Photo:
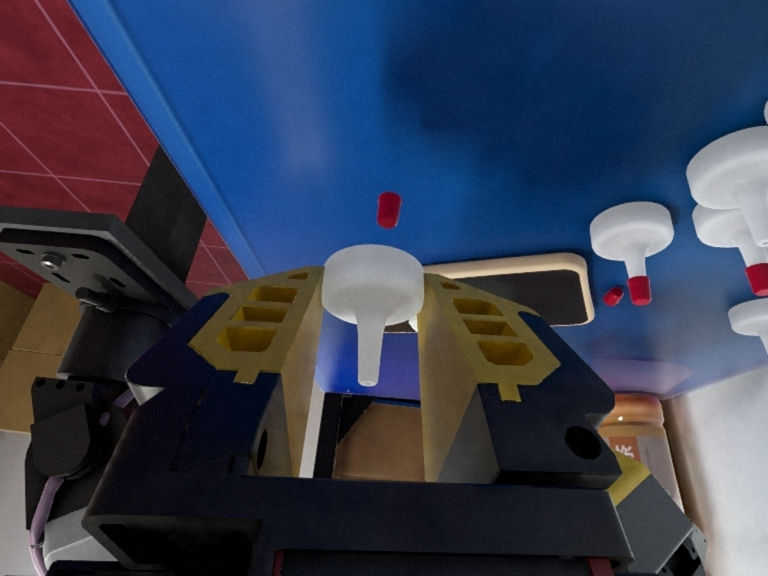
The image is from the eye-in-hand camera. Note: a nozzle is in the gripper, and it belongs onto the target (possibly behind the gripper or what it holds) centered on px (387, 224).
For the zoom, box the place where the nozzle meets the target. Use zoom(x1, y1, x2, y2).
zoom(270, 200, 490, 420)
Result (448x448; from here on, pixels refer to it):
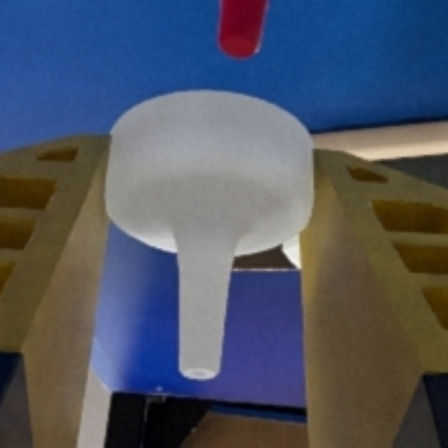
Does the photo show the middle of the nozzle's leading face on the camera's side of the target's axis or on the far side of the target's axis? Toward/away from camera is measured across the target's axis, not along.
Camera's side
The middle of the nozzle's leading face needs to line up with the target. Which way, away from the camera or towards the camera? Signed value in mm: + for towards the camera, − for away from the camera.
-2
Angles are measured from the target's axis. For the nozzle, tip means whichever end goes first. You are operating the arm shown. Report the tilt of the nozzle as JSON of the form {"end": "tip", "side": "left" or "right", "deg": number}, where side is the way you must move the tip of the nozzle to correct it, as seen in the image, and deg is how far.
{"end": "tip", "side": "right", "deg": 4}
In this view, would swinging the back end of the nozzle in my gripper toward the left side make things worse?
No
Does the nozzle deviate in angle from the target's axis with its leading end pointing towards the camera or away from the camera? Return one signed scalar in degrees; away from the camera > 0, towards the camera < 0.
+5
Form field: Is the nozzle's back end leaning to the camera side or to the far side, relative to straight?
The back end leans 5° to the camera side.
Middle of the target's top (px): (238, 48)
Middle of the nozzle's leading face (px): (211, 150)
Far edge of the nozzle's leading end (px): (206, 200)
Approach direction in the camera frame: [0.10, -0.90, 0.43]
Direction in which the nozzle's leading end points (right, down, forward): [0.03, -0.86, 0.51]
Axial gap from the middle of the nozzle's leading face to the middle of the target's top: 21 mm
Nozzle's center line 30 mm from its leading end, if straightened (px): (187, 336)
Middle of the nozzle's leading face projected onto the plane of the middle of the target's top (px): (225, 41)
